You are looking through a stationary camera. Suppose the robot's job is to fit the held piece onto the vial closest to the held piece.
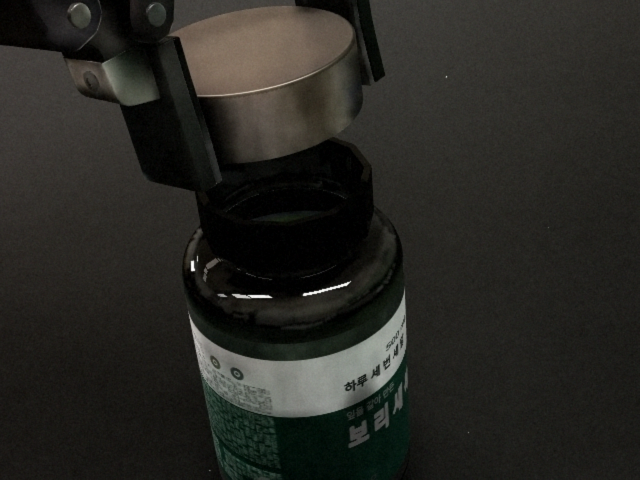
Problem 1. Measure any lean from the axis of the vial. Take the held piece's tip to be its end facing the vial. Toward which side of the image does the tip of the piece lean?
Right

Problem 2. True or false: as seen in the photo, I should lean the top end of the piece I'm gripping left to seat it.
False

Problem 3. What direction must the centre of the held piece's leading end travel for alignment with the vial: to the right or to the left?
right

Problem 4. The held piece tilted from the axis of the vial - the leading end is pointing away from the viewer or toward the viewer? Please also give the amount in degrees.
toward, 3°

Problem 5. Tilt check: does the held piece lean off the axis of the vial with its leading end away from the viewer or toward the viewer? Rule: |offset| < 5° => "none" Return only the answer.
none

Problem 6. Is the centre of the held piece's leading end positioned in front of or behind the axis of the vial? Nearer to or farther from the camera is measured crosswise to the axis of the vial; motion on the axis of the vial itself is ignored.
in front
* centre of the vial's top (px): [282, 175]
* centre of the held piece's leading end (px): [259, 111]
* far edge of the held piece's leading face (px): [255, 70]
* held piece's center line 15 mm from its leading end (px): [248, 58]
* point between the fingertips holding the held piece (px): [273, 140]
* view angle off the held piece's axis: 65°
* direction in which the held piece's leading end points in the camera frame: [0.14, 0.83, 0.54]
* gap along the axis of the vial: 20 mm
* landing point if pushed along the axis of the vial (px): [267, 178]
